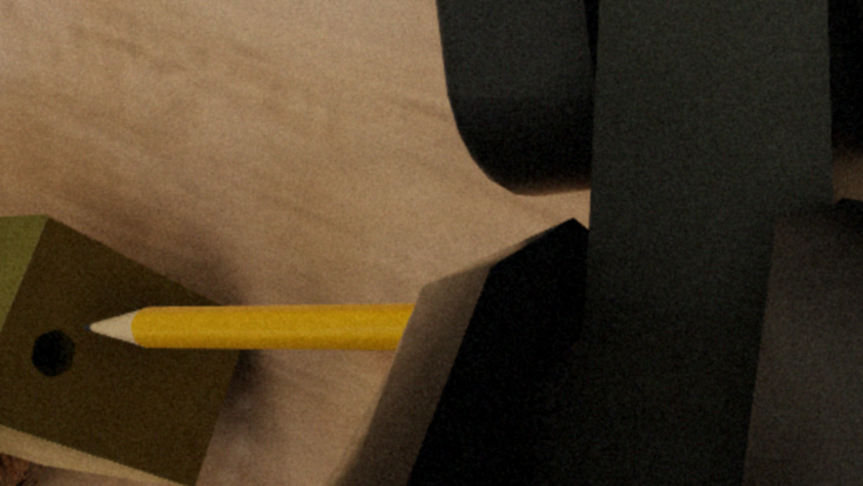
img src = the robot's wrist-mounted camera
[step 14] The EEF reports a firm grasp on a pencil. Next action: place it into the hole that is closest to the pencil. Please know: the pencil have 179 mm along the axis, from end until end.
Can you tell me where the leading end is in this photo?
(83, 327)

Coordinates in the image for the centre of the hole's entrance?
(53, 353)

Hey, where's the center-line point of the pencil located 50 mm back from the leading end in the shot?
(274, 327)

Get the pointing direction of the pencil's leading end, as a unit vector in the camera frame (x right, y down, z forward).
[-0.87, 0.03, 0.49]

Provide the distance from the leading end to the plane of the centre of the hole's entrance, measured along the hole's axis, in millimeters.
6.2 mm

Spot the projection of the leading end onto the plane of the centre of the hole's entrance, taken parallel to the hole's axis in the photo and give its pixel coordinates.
(64, 326)

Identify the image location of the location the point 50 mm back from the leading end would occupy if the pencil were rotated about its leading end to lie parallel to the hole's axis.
(261, 334)

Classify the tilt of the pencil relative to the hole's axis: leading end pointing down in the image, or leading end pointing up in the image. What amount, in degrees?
down, 1 deg

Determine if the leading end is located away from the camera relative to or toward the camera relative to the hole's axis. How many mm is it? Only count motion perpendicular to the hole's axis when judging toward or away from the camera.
away, 1.8 mm

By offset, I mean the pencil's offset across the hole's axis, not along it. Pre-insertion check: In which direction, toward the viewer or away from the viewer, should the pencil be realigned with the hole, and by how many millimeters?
Toward the viewer, 1.8 mm

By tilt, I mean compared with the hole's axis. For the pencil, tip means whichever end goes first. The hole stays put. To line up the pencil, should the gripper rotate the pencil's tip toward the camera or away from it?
Rotate the tip 3° away from the camera.

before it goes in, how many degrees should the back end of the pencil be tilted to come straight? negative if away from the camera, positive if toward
+3°
